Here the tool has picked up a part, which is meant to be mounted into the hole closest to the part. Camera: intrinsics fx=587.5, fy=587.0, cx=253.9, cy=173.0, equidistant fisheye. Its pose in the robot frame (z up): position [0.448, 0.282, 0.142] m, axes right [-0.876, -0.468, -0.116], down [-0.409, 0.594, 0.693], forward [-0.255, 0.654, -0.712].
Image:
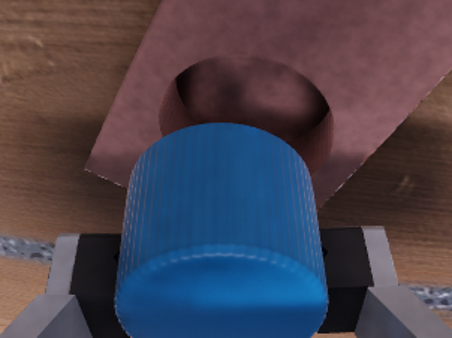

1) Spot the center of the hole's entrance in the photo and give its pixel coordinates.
[245, 129]
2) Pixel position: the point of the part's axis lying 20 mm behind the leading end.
[220, 264]
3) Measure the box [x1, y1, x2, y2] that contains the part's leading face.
[129, 122, 311, 253]
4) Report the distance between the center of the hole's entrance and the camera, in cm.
15.4 cm
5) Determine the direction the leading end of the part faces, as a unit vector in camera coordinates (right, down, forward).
[-0.05, -0.68, 0.73]
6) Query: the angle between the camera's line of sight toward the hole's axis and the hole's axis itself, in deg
41
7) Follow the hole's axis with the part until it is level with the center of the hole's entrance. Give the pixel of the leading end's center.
[236, 122]
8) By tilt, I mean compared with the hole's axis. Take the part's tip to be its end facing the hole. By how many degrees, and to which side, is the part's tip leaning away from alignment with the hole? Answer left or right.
9 degrees, left
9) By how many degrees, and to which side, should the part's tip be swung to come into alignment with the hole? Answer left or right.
9 degrees, right
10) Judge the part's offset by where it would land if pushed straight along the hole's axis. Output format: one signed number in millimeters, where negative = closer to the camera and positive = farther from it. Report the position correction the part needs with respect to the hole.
2
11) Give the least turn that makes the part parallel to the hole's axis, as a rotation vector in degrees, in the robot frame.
[-6, 8, 0]
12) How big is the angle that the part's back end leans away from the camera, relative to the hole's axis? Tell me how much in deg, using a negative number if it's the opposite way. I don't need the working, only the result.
-3
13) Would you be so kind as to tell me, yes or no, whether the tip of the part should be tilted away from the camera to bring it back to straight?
No
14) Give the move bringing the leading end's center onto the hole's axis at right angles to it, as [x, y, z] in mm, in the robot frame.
[-3.1, 0.9, 0.0]
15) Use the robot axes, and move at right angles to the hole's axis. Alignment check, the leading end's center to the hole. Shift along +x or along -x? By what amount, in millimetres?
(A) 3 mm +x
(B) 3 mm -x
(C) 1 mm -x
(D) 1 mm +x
B
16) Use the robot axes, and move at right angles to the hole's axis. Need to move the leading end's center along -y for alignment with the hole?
no
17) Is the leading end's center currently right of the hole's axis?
no
